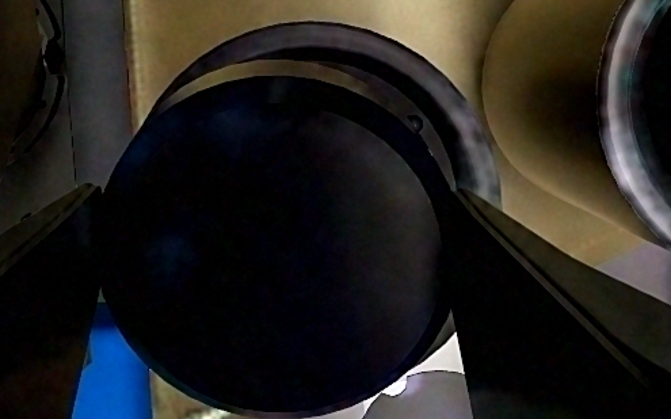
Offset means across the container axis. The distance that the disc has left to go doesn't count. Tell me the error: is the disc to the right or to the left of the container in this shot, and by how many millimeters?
To the left, 6 millimeters

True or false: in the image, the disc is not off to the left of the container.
False

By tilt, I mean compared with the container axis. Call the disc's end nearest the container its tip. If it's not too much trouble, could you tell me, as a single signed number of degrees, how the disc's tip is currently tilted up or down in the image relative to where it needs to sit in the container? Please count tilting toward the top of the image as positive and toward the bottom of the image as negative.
+10°

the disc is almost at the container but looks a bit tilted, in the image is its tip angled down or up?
its tip is angled up.
